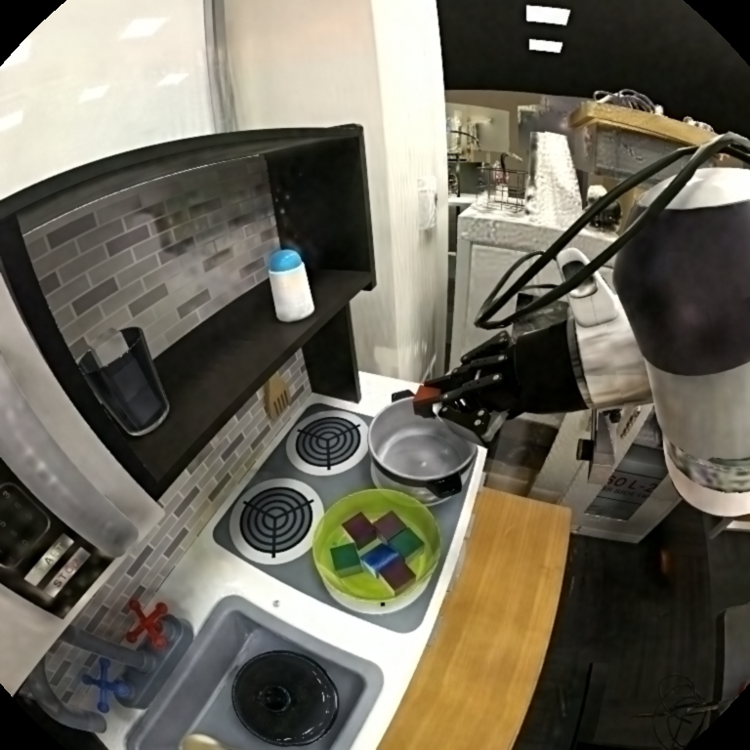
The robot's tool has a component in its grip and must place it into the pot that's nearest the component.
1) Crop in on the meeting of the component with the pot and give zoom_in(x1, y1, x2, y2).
zoom_in(350, 350, 560, 560)
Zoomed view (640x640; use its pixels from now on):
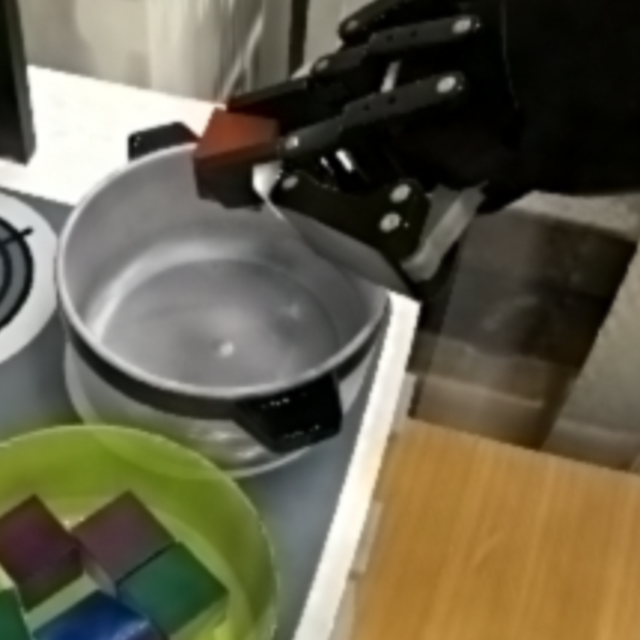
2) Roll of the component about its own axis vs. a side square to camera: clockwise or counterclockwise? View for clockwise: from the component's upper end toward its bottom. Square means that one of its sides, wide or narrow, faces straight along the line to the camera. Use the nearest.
Clockwise
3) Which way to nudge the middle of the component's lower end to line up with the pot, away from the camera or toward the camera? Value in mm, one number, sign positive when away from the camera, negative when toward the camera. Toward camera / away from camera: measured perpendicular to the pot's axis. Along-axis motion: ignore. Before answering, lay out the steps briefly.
Bottom at [240, 180], pot at [224, 253]
Gap along the axis ≈ 15.6 mm
Pushed straight in, it lands at [238, 210]
Its miss has a component of 43.9 px away from the camera
Scale that way ≈ 1.95 px/mm
Offset = 43.9 / 1.95 = 22.5 mm
Answer: -22.5
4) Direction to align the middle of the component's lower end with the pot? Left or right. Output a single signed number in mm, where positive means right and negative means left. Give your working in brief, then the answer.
Bottom at [240, 180], pot at [224, 253]
Gap along the axis ≈ 15.6 mm
Pushed straight in, it lands at [238, 210]
Its miss has a component of 12.9 px right
Scale that way ≈ 2.67 px/mm
Offset = 12.9 / 2.67 = 4.8 mm
Answer: -4.8
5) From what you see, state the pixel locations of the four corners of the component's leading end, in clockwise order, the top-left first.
[220, 149], [281, 162], [260, 213], [197, 198]
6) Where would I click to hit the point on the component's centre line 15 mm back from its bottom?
[237, 154]
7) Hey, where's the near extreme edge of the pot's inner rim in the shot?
[217, 387]
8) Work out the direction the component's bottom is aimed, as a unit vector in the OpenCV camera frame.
[0.19, 0.69, 0.70]
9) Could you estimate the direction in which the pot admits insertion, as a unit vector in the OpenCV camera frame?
[0.08, 0.79, 0.61]
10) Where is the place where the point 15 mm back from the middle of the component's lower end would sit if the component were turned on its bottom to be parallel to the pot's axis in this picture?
[241, 150]
